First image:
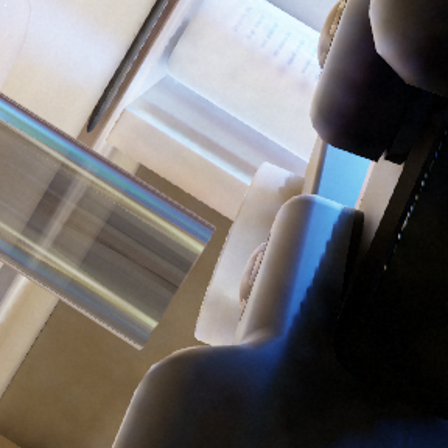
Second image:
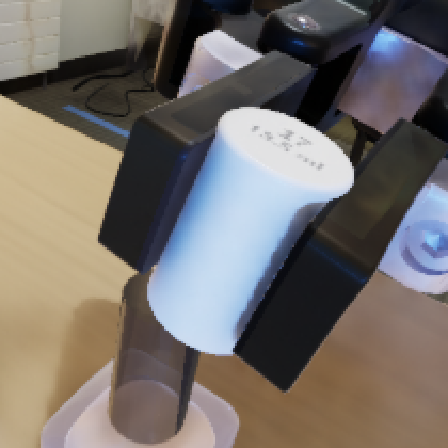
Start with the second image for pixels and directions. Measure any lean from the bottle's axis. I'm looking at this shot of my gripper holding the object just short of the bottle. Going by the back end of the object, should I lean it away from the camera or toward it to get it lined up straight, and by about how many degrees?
Away from the camera, 4°
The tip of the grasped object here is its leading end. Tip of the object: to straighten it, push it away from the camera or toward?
Toward
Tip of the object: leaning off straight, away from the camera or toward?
Away
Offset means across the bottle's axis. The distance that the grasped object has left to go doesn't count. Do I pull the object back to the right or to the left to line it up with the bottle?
left
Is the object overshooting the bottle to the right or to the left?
right
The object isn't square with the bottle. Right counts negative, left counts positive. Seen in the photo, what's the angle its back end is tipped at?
-11°
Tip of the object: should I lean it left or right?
Right.
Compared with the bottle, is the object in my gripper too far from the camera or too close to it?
It's too close to the camera.
